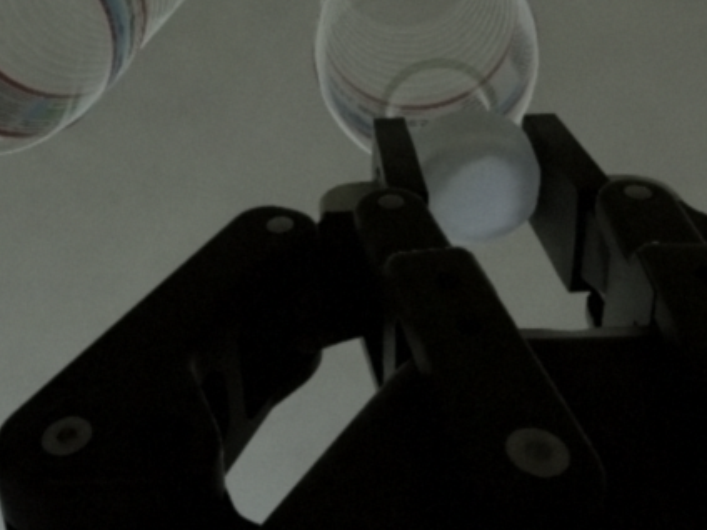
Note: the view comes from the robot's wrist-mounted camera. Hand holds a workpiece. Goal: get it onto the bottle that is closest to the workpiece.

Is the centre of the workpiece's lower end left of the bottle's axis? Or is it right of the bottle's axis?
Right
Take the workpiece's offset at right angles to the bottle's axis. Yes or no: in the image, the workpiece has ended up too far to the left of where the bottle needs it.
No
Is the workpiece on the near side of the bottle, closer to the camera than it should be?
No
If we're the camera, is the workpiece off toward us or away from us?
away from us
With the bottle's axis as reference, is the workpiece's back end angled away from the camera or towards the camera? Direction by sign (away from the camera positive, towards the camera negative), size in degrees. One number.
8.5
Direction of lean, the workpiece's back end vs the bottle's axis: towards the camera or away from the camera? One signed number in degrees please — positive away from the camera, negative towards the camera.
8.5
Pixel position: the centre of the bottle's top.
[442, 134]
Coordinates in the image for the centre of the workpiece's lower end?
[465, 163]
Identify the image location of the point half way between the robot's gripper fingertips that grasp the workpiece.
[460, 154]
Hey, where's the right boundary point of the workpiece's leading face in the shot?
[531, 147]
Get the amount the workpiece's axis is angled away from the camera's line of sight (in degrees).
36.7
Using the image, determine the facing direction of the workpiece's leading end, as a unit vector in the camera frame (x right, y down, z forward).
[-0.01, -0.50, 0.86]
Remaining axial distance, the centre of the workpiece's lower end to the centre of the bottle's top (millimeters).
3.3 mm
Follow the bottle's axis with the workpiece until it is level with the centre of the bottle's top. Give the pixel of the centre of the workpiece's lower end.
[463, 157]
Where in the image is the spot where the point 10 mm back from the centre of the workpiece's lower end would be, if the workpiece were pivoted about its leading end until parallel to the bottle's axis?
[472, 186]
